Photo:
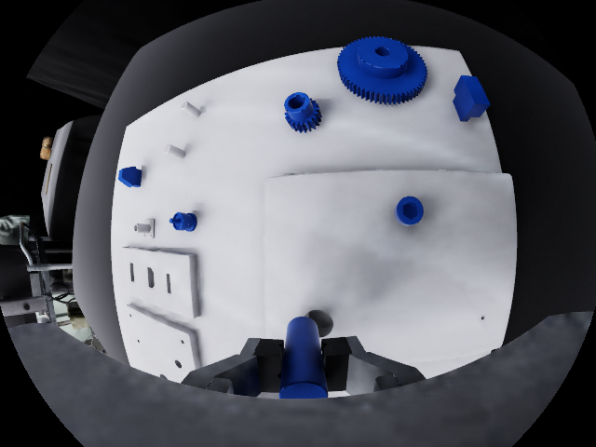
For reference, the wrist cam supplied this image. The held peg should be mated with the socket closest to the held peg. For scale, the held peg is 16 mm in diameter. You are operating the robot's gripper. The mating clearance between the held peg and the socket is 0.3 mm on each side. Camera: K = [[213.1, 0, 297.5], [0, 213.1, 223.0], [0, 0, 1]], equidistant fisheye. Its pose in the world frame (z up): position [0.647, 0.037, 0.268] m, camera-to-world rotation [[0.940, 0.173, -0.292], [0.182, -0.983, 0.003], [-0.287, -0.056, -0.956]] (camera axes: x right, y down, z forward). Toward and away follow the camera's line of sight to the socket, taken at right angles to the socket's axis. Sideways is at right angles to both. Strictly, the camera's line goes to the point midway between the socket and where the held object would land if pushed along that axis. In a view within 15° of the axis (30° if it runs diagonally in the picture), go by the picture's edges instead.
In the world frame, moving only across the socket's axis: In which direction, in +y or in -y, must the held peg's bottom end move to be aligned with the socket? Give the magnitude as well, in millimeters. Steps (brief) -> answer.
Move right ≈ 5.6 mm, along [0.96, -0.27, 0.00]
Move away from the camera ≈ -3.9 mm, along [-0.27, -0.96, 0.00]
y: 5.6 × -0.27 + -3.9 × -0.96 = 2.2 mm
Answer: +y, 2.2 mm

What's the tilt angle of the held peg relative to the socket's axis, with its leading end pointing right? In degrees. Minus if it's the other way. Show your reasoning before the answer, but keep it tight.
Leading end at [302, 329]
30 mm back along its center line: [303, 364]
If it were straight, that would be at [281, 357]
The difference has a component of 21.3 px right
At about 2.49 px/mm, that's 21.3 / 2.49 = 8.6 mm
Its tail end leans asin(8.6 / 30) = 17° that way, so its leading end points left
Answer: -17

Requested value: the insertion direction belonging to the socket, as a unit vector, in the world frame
[0.00, 0.00, -1.00]

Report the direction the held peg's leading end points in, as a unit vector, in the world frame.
[-0.29, 0.03, -0.96]

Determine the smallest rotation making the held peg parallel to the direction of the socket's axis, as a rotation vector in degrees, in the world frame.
[-2, -17, 0]

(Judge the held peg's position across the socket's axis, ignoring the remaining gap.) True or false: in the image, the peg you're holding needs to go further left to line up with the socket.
False

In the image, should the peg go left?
No

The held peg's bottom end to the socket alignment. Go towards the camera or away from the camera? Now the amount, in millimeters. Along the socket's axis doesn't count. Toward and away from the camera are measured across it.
Towards, 3.9 mm

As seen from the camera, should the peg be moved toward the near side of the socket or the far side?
near

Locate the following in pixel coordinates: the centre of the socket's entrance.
[317, 324]

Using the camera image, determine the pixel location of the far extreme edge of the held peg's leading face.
[295, 340]

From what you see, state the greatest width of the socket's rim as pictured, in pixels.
31 px

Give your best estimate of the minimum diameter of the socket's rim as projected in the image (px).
27 px

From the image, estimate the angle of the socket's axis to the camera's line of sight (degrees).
26°

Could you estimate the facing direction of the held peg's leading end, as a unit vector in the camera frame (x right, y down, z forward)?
[0.01, -0.02, 1.00]

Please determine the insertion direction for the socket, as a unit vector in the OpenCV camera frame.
[0.29, 0.06, 0.96]

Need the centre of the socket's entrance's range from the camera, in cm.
11.9 cm

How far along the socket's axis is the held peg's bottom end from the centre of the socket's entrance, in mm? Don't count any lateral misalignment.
6.5 mm

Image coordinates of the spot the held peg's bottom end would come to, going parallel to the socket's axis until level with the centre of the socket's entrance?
[305, 324]

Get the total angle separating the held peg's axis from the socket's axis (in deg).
17°
